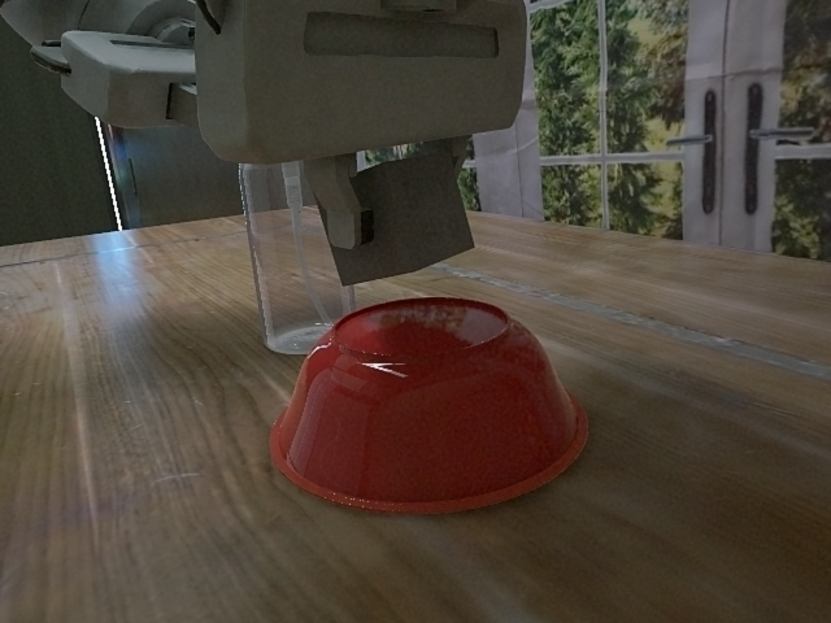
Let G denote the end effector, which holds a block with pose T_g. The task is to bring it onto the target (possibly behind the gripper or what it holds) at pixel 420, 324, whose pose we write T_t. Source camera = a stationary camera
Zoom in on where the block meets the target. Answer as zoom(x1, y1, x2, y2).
zoom(310, 130, 560, 380)
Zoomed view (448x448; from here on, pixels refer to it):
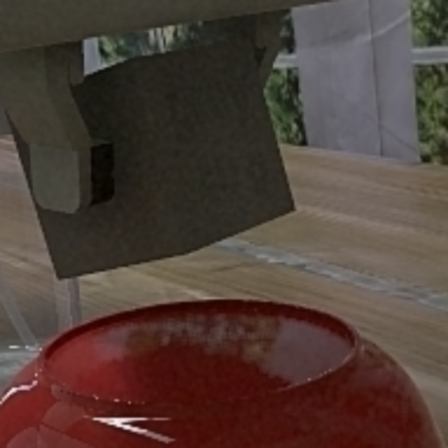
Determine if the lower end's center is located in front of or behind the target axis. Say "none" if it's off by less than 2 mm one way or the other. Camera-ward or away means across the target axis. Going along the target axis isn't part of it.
Behind
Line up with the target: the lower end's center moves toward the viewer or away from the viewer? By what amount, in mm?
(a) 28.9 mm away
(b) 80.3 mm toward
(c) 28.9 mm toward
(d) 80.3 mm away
c
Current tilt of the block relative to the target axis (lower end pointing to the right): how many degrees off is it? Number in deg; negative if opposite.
12
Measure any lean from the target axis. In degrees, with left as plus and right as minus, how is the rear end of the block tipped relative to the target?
+12°
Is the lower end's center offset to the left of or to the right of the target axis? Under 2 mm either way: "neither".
Left
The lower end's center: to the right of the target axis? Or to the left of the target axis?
Left
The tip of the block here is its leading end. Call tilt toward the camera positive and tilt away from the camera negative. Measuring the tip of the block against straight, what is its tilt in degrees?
+8°
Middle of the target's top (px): [198, 347]
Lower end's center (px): [177, 245]
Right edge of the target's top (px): [322, 338]
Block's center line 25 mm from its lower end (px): [154, 165]
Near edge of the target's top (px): [202, 391]
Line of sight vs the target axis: 72 deg
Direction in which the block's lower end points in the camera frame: [0.28, 0.95, 0.15]
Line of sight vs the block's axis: 85 deg
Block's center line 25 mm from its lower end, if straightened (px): [171, 163]
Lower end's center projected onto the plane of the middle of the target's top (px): [182, 318]
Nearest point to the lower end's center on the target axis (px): [193, 268]
